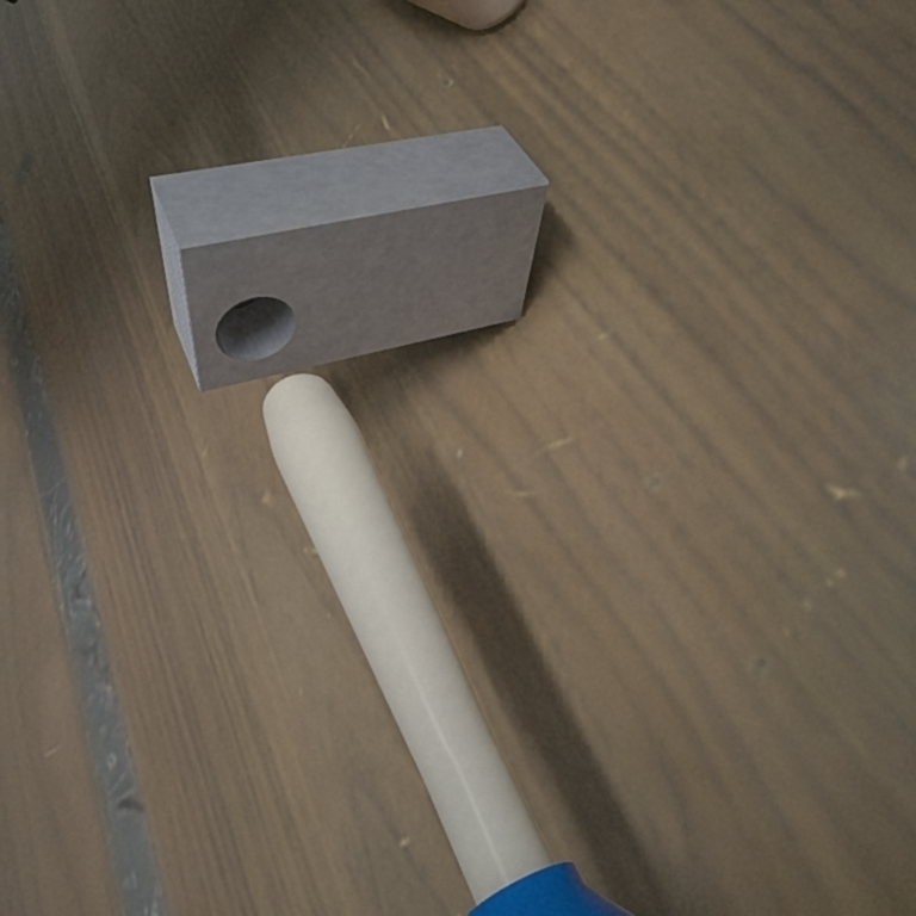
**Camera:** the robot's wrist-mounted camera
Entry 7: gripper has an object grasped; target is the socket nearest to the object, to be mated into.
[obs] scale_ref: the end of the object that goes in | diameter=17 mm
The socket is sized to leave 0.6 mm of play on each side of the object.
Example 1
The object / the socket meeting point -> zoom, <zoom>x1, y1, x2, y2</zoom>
<zoom>70, 150, 540, 620</zoom>
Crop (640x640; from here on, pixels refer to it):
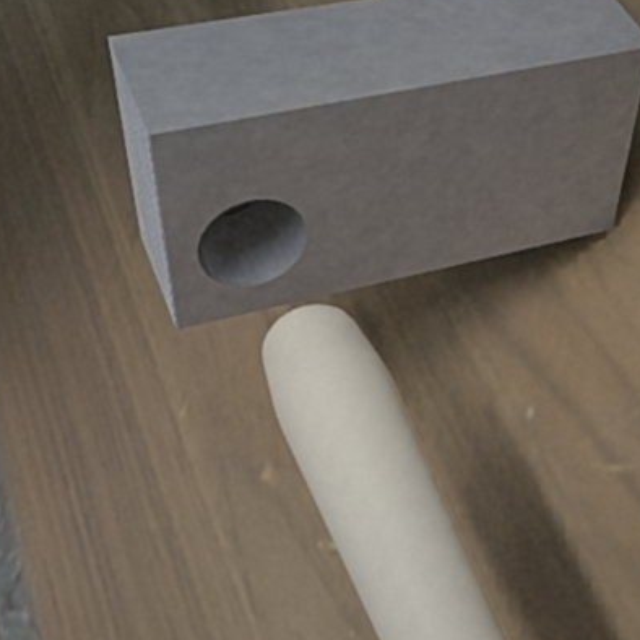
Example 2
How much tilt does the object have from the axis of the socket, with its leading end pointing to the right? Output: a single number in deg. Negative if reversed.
1
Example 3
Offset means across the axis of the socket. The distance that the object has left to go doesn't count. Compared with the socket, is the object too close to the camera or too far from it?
Too close
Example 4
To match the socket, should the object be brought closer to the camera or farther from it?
Farther
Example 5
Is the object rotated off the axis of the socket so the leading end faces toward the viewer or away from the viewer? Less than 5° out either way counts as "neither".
neither
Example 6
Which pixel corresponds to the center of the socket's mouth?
[253, 244]
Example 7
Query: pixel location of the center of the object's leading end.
[304, 331]
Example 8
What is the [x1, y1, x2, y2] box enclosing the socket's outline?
[197, 199, 307, 286]
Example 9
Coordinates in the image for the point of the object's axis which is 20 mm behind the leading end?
[348, 428]
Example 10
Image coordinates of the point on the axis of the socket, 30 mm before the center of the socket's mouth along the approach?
[312, 373]
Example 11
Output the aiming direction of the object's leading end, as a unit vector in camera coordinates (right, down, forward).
[-0.40, -0.72, 0.57]
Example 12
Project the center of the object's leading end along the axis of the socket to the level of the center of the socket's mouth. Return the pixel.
[253, 220]
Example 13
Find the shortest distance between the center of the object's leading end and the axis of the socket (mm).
5.1 mm
